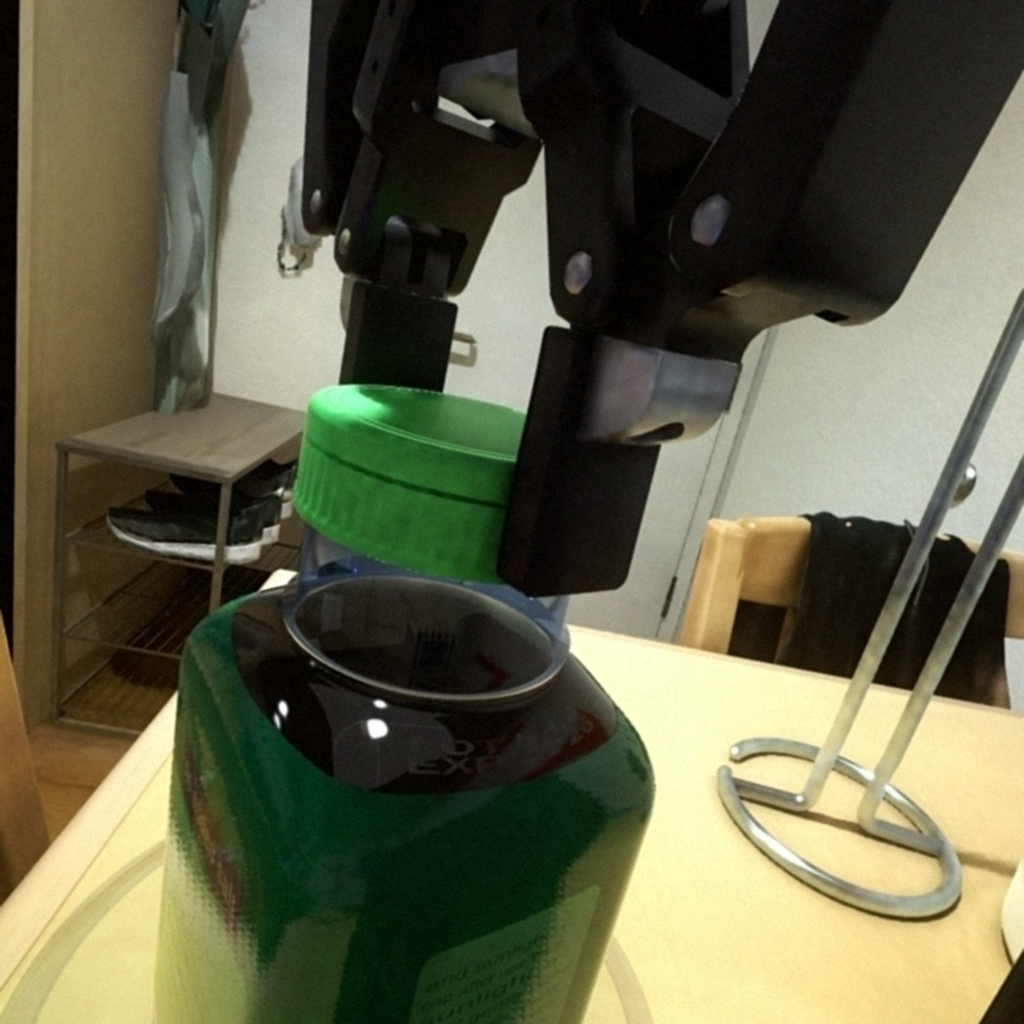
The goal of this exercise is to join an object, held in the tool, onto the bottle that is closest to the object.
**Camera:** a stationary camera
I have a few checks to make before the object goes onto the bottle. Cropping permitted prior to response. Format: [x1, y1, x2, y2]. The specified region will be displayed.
[20, 230, 570, 780]
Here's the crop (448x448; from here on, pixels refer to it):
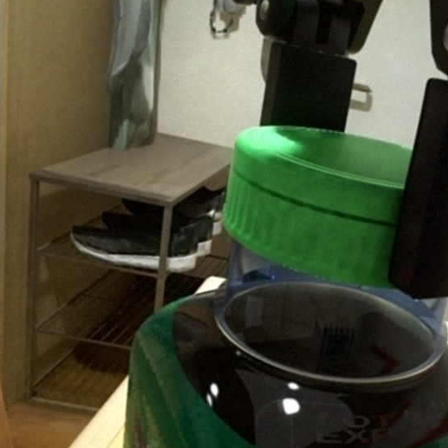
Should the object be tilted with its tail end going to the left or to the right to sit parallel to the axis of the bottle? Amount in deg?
0 degrees
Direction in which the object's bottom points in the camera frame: [-0.21, 0.93, 0.29]
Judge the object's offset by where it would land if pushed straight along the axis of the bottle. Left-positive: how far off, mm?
-0.9 mm
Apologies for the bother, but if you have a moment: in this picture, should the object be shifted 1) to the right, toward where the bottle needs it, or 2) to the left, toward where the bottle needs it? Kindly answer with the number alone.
2
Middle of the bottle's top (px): (335, 306)
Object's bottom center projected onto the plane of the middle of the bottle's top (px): (339, 306)
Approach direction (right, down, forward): [-0.21, 0.93, 0.29]
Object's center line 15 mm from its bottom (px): (366, 171)
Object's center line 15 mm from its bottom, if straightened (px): (366, 171)
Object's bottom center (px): (354, 234)
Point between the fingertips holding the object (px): (350, 248)
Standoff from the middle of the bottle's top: 18.6 mm
